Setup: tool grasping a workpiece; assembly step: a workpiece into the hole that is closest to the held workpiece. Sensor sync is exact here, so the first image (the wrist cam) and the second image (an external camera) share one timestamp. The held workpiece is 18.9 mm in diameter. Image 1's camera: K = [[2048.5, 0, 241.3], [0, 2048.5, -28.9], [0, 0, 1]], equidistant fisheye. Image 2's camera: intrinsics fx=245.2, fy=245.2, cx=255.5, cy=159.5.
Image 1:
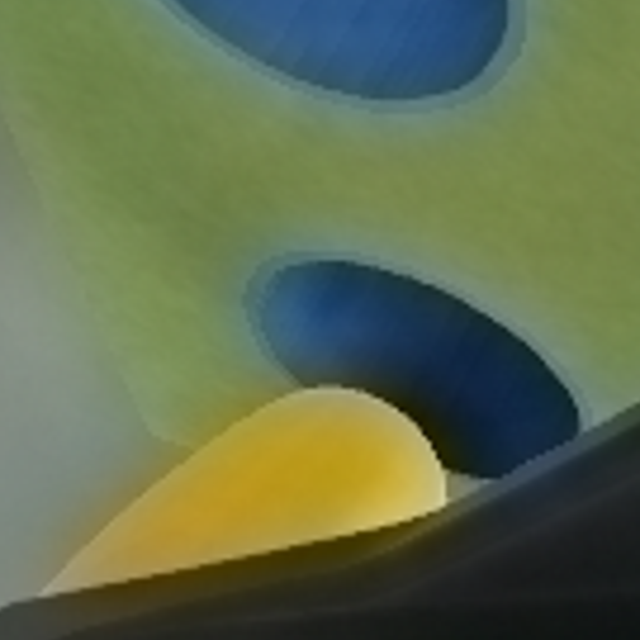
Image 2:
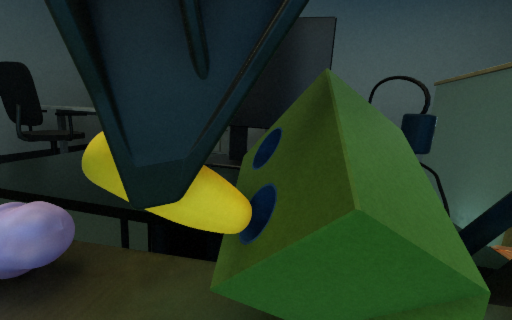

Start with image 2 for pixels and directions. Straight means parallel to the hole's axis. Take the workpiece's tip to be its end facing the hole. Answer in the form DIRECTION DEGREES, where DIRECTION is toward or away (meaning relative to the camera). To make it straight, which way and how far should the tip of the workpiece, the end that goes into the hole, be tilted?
away 7
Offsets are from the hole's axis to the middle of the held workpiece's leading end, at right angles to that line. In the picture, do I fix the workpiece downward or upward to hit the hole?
Fix it upward in the picture.
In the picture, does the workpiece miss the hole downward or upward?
It misses downward in the picture.
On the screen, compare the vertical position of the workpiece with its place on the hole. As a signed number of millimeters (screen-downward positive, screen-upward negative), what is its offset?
+3 mm
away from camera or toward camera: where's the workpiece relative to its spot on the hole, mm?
toward camera, 1 mm
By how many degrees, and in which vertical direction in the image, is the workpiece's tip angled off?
2° up
